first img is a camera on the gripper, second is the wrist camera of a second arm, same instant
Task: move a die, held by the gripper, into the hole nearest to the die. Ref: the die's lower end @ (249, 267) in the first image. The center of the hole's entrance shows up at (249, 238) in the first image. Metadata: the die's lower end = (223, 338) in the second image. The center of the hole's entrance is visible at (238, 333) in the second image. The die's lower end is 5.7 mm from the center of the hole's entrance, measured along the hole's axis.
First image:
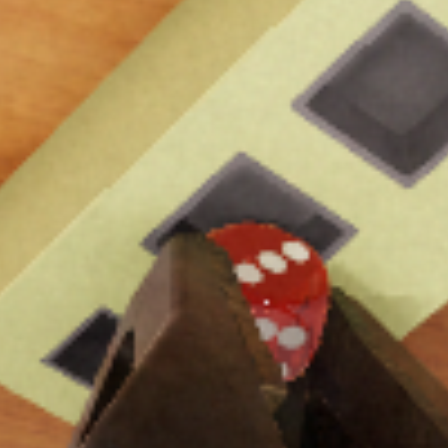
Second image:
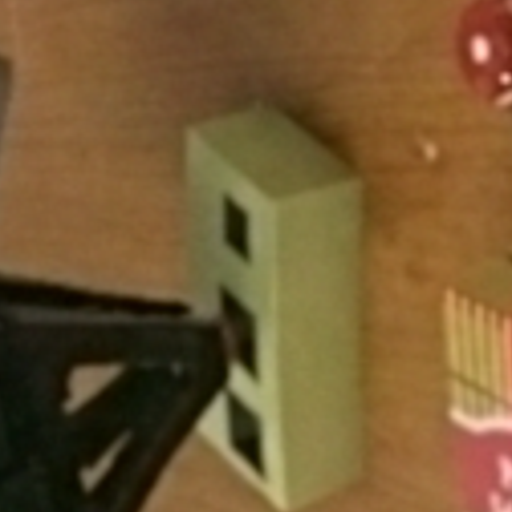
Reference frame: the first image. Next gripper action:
Roll the die 21° clockwise, as seen from its rear end. Then slide it straight in.
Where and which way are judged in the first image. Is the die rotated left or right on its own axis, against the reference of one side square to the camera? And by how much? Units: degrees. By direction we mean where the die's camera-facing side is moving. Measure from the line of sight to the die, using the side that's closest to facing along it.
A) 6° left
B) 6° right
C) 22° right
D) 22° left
C
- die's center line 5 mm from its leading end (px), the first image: (250, 291)
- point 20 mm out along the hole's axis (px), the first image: (250, 339)
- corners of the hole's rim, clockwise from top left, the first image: (152, 244), (241, 161), (346, 232), (256, 309)
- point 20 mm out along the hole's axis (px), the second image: (184, 353)
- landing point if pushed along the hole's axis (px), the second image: (238, 332)
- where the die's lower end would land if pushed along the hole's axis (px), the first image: (248, 240)
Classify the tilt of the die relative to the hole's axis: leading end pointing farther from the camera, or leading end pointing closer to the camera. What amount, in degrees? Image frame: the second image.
closer, 1°
